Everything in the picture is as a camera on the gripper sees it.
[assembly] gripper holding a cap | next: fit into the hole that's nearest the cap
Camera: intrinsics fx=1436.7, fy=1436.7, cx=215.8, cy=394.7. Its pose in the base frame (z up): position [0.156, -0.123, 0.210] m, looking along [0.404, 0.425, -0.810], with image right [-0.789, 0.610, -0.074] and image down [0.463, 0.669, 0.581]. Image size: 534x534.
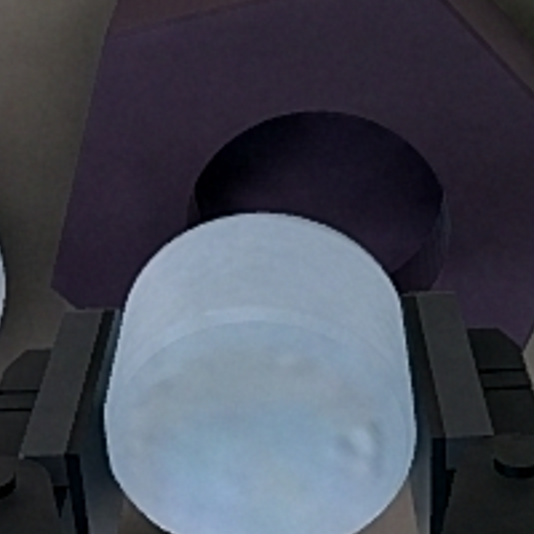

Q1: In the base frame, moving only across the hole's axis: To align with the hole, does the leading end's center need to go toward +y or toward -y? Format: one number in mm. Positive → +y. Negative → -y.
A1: 3
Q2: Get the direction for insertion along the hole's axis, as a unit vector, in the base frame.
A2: [0.00, 0.00, -1.00]
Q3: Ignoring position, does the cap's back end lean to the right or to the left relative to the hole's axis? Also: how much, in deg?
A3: 1° right
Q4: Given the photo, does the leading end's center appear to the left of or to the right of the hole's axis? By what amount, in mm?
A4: 7 mm left
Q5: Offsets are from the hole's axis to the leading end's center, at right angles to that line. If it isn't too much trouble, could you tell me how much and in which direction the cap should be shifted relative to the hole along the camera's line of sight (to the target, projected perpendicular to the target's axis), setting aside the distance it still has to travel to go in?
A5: 2 mm toward the camera
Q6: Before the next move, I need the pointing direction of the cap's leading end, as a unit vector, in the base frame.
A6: [0.02, -0.01, -1.00]
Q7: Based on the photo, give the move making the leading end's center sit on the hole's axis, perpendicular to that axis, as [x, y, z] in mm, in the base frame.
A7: [-6.2, 2.7, 0.0]
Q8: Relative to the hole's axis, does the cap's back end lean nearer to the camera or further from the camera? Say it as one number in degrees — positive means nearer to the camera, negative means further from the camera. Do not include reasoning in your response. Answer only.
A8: 0
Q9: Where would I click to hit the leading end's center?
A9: (263, 333)
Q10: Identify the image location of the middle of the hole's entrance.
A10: (316, 233)
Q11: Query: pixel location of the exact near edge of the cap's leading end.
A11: (270, 208)
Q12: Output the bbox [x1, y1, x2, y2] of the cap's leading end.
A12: [124, 208, 405, 446]
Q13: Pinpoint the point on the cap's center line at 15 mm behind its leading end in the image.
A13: (260, 399)
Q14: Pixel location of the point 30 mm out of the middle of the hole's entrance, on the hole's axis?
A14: (312, 347)
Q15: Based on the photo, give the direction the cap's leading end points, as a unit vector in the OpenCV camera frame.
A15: [0.06, -0.58, 0.81]
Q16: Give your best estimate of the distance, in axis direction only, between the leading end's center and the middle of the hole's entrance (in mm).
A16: 25
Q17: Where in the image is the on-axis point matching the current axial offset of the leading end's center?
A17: (313, 325)
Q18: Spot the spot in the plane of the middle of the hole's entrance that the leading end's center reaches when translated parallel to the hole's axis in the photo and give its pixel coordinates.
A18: (271, 241)
